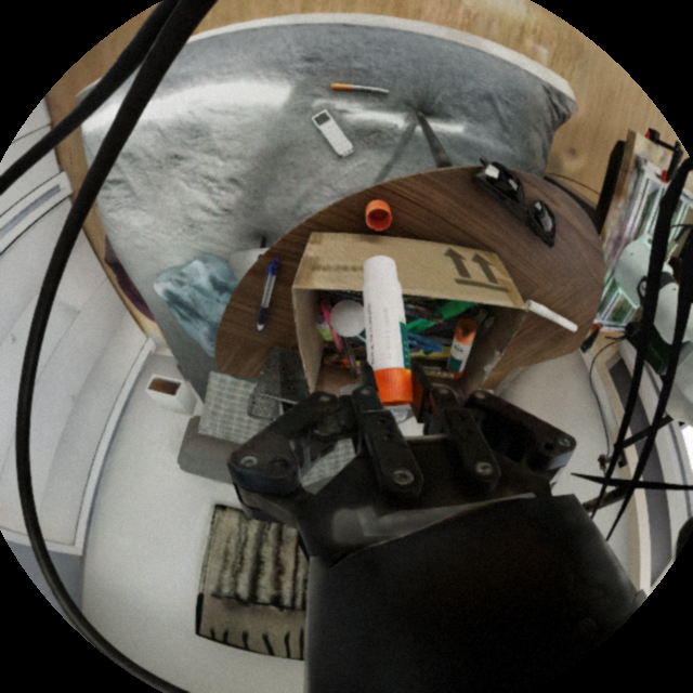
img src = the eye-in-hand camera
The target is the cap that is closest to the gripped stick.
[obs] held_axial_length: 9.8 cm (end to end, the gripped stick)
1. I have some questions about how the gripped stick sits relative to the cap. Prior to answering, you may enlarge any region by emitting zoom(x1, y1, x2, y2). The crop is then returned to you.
zoom(280, 200, 520, 440)
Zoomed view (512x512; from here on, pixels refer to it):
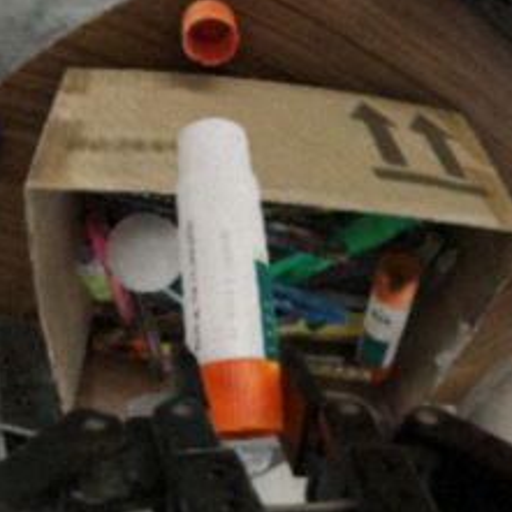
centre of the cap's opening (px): (210,40)
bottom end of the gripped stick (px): (211,140)
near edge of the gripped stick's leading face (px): (209,118)
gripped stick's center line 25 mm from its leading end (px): (218,202)
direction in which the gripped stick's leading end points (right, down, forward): [-0.03, -0.94, 0.34]
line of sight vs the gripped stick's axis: 54°
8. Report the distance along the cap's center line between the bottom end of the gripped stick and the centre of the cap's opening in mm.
Unclear at this size: probably 89 to 118 mm. A closer look would settle it.
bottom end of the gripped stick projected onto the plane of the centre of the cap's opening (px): (201,33)
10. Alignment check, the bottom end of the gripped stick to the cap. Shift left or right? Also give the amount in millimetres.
right, 3.8 mm
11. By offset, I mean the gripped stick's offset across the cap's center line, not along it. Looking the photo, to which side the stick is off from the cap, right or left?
Left
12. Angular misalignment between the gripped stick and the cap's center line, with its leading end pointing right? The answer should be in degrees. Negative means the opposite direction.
-1
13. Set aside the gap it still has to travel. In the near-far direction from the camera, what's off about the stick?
It's too near the camera.
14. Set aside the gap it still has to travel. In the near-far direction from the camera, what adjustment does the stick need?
Move it farther from the camera.
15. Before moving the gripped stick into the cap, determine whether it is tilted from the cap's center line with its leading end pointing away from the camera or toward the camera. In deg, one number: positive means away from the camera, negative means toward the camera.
-20
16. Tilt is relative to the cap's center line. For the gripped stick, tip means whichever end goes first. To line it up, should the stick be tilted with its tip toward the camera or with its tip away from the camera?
Tilt it 20° with its tip away from the camera.
